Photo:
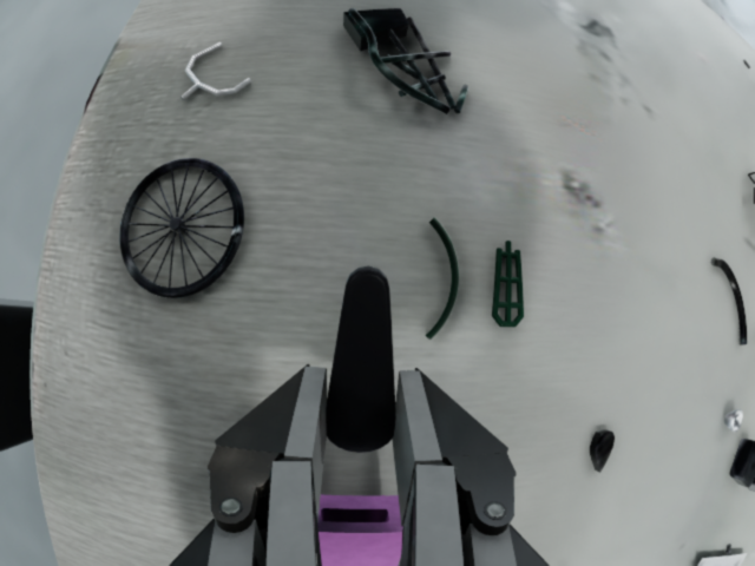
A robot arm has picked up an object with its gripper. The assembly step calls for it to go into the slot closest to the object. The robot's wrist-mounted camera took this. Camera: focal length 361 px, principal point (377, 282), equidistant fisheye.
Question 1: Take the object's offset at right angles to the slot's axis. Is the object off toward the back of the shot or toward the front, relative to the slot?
Toward the back
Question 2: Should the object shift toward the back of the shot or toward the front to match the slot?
Toward the front
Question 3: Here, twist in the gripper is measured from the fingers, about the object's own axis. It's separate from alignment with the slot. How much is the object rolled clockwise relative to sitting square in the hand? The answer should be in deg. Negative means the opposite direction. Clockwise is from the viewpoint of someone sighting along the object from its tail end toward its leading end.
+0.6
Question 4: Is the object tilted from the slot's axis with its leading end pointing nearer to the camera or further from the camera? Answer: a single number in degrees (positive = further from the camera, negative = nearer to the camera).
+4.1
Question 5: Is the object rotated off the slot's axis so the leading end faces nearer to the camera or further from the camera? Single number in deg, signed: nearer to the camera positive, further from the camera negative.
-4.1
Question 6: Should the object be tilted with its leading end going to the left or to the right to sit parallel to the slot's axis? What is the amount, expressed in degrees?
left, 1.4 degrees
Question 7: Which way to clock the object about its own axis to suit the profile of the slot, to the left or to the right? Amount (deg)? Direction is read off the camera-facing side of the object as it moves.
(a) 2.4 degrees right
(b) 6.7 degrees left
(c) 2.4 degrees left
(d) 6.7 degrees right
a
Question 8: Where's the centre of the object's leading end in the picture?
(358, 449)
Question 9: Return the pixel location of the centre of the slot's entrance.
(354, 515)
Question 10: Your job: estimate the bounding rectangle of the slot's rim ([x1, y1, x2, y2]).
[320, 507, 389, 522]
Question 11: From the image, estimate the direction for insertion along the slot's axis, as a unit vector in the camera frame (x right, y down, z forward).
[-0.08, 0.94, 0.32]
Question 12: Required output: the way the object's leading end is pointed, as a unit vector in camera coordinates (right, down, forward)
[-0.06, 0.92, 0.39]
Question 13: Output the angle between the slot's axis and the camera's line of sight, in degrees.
34.3 degrees
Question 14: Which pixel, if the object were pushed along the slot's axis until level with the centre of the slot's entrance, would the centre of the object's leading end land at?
(355, 499)
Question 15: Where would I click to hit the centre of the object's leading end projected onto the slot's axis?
(358, 466)
